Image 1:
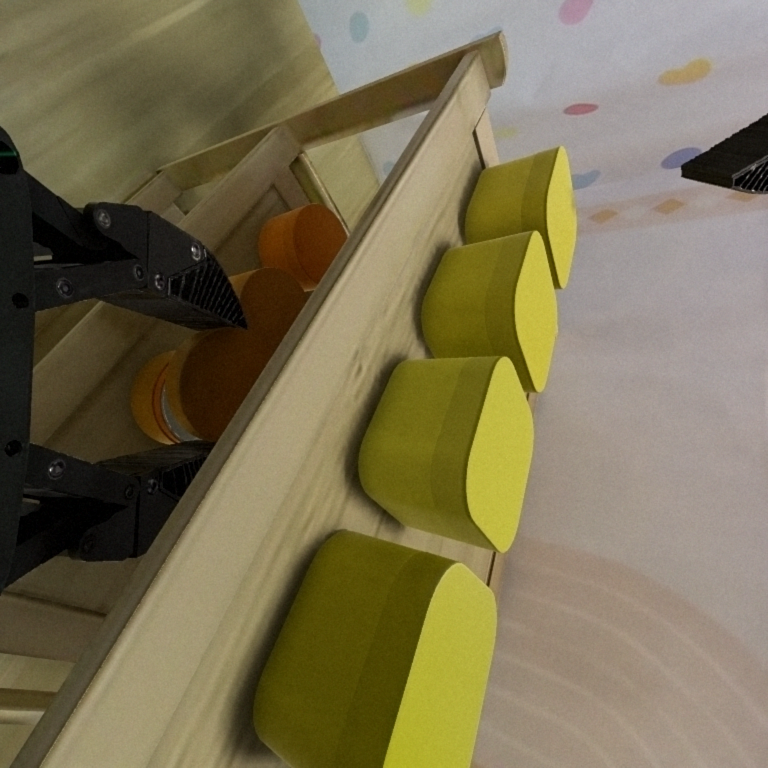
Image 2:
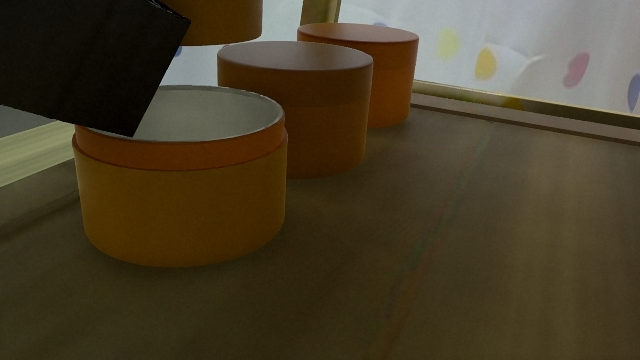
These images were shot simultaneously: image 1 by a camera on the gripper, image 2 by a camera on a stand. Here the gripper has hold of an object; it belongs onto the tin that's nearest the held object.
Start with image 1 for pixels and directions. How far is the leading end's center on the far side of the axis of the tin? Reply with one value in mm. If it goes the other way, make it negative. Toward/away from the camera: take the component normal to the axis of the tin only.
-6.7

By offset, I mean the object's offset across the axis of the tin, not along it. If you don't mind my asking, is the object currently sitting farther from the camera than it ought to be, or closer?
closer

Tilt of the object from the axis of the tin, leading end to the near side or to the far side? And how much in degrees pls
0.5° to the near side

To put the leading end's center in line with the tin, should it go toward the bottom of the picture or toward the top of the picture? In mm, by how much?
7.1 mm down

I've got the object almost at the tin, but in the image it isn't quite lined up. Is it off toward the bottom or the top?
top

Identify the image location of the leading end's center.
(222, 385)

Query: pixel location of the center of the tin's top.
(212, 399)

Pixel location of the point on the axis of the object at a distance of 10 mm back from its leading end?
(235, 385)

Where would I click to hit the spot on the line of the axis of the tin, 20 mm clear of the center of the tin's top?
(237, 401)

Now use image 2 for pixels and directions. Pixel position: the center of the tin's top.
(183, 107)

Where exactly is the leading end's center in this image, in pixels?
(154, 28)

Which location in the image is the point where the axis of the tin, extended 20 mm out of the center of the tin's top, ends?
(180, 24)

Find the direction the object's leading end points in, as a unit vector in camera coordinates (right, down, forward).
[-0.07, 0.92, 0.38]

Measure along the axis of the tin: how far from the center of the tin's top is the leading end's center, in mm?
17.8 mm

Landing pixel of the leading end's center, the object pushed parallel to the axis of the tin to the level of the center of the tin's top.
(157, 99)

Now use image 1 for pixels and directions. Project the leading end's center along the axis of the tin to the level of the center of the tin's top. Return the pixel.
(200, 384)
